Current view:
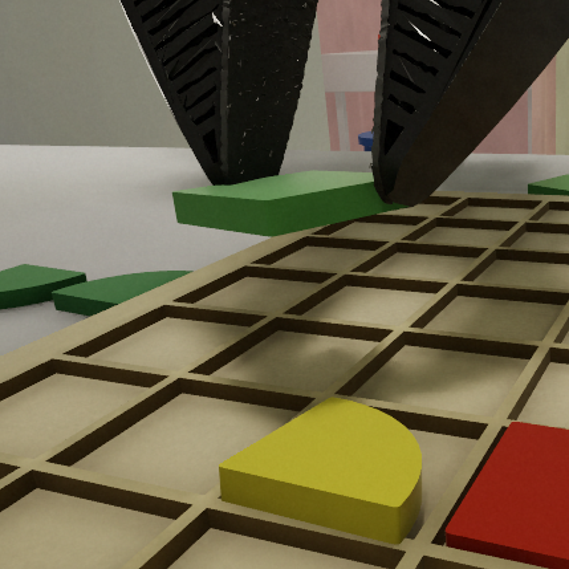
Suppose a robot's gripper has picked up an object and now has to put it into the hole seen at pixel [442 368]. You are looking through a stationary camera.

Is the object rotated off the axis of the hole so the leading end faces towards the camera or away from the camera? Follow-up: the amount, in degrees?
4 deg towards
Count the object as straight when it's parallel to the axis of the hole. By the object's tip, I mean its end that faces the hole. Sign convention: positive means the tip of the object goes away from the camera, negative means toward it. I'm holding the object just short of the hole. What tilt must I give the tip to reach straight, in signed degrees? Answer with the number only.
4
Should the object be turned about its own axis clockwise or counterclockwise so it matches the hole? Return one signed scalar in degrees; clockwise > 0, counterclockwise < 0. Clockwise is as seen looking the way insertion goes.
-22
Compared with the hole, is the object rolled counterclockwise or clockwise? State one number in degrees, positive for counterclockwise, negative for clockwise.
-22
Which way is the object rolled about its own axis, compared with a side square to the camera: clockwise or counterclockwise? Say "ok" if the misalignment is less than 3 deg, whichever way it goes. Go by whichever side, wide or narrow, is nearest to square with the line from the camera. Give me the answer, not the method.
Counterclockwise
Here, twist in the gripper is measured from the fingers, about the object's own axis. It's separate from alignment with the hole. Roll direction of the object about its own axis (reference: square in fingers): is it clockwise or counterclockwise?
Clockwise
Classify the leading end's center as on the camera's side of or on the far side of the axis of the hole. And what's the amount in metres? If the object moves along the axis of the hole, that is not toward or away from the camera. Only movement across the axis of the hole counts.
0.0032 m to the camera's side
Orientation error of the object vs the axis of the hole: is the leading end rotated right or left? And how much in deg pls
1 deg right
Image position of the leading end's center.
(297, 213)
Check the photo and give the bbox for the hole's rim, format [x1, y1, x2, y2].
[333, 330, 540, 418]
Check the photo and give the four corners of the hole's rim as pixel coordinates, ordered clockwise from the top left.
(333, 394), (404, 330), (540, 345), (493, 418)
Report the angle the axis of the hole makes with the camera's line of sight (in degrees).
64
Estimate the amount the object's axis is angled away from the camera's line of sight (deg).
82
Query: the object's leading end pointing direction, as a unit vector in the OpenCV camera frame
[0.06, 0.96, 0.26]
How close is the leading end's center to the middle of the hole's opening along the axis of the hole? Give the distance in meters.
0.0306 m
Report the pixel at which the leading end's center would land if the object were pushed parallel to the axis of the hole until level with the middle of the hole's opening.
(318, 389)
